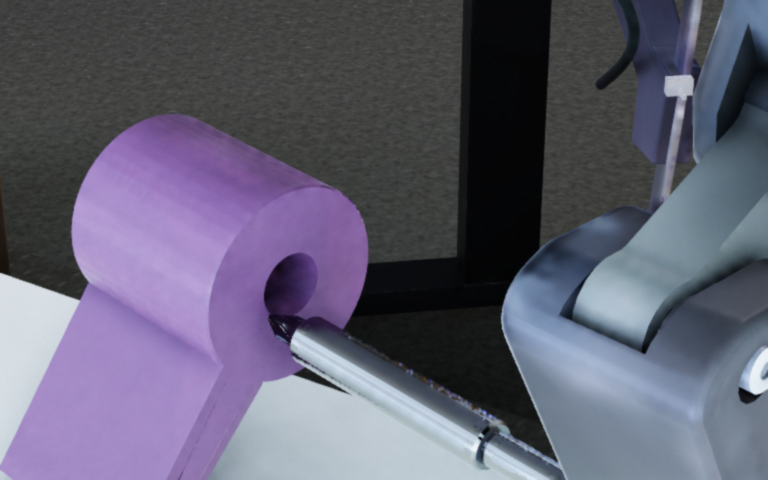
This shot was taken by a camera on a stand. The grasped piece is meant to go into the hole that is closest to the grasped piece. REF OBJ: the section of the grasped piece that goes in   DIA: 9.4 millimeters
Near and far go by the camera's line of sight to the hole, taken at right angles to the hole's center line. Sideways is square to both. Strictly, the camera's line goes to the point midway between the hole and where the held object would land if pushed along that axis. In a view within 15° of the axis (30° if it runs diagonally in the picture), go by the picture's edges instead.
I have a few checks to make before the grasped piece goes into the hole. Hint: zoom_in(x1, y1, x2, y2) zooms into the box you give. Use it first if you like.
zoom_in(180, 200, 410, 430)
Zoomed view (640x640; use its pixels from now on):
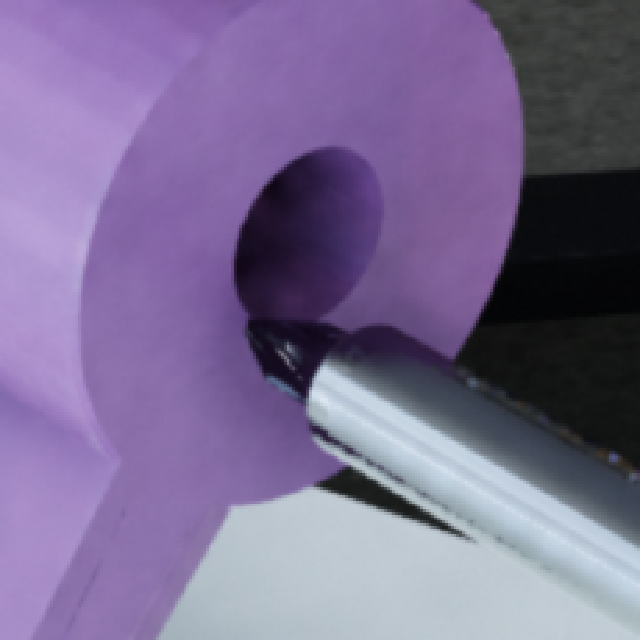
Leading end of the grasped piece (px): (249, 323)
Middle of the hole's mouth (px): (309, 238)
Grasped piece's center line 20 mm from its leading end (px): (445, 438)
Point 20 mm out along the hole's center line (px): (504, 349)
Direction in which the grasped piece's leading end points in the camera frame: [-0.68, -0.35, 0.64]
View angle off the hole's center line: 48.0°
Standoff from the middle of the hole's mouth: 0.7 mm
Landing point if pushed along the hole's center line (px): (243, 319)
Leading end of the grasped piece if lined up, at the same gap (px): (316, 242)
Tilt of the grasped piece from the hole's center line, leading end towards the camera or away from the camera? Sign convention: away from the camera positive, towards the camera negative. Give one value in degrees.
-0.1
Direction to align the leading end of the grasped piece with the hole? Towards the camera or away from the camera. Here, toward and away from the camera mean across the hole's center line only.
Away
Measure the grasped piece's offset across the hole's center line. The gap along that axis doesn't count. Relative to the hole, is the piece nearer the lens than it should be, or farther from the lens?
Nearer
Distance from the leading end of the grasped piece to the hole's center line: 7.3 mm
